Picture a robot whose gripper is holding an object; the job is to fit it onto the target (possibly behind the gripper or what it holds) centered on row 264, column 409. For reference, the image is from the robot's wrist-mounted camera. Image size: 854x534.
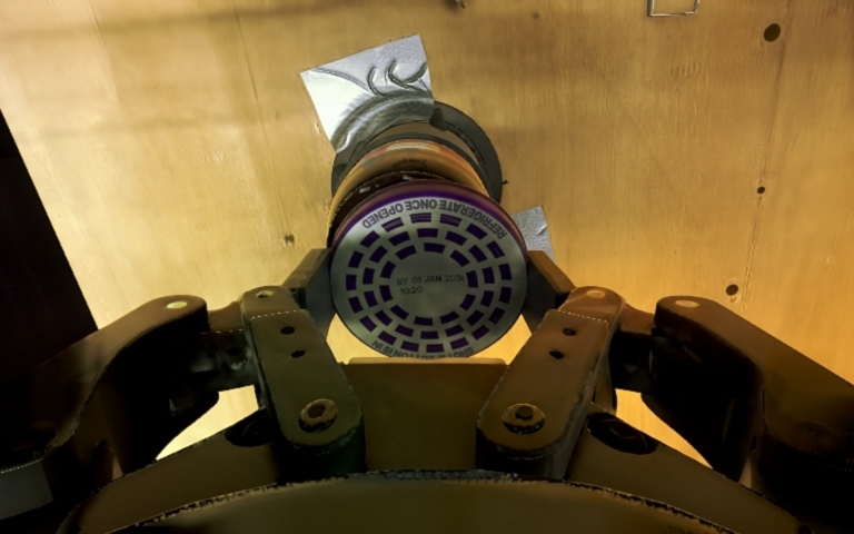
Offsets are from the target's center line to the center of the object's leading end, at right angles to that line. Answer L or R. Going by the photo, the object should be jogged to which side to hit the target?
L

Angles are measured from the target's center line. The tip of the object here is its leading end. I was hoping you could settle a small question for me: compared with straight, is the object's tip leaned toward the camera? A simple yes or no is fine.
Yes

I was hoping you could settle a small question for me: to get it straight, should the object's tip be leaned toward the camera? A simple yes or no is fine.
No
